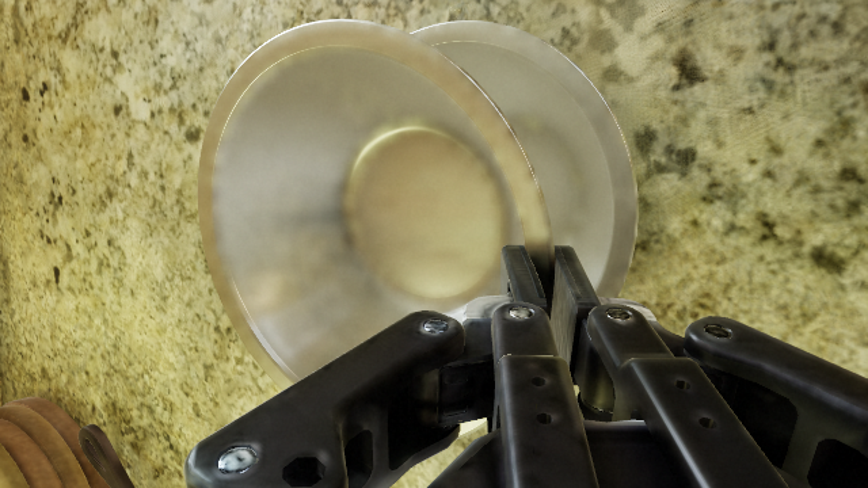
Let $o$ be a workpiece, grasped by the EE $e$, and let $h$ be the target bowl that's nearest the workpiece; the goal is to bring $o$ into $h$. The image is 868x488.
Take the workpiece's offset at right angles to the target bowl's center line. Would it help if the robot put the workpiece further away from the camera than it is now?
No

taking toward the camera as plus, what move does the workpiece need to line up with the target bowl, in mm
+9.1 mm

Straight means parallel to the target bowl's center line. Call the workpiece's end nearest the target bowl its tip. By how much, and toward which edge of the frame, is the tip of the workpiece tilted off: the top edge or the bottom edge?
5° toward the top edge
